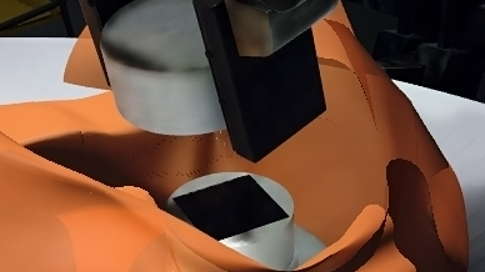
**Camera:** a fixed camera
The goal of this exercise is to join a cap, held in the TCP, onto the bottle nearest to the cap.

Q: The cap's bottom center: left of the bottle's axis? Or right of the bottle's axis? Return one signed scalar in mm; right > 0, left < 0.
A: -4.1
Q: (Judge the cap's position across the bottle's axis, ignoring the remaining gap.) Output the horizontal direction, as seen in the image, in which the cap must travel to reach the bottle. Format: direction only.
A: right
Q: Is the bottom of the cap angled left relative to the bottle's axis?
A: No
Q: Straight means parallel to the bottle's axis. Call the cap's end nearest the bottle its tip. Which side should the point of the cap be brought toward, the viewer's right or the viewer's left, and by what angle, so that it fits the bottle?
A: The viewer's left, 6°
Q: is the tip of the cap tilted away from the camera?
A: yes
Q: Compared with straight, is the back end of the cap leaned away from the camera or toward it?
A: Toward the camera
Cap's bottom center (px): (202, 82)
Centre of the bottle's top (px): (228, 207)
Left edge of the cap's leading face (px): (115, 96)
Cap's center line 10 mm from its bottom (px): (194, 43)
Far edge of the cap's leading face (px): (199, 39)
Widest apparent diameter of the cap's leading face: 179 px
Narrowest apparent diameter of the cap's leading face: 93 px
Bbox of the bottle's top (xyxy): [164, 172, 293, 247]
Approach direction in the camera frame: [0.05, 0.84, 0.54]
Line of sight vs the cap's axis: 59°
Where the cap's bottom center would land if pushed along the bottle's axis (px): (211, 208)
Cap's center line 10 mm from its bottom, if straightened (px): (199, 41)
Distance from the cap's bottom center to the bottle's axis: 4.1 mm
